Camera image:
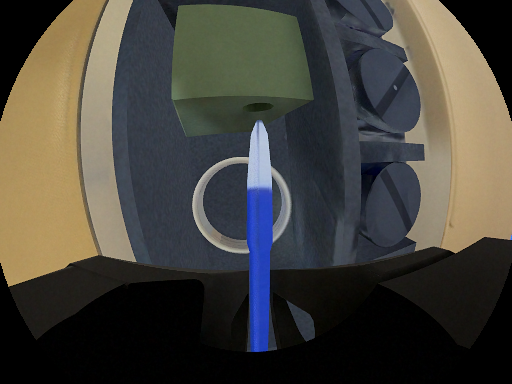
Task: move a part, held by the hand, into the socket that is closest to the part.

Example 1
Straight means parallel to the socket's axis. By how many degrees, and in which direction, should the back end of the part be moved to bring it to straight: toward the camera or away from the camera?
17°, away from the camera

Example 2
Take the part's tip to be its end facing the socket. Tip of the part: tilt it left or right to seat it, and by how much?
Left by 4°

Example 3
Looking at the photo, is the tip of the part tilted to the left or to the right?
To the right.

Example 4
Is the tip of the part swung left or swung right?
It's swung right.
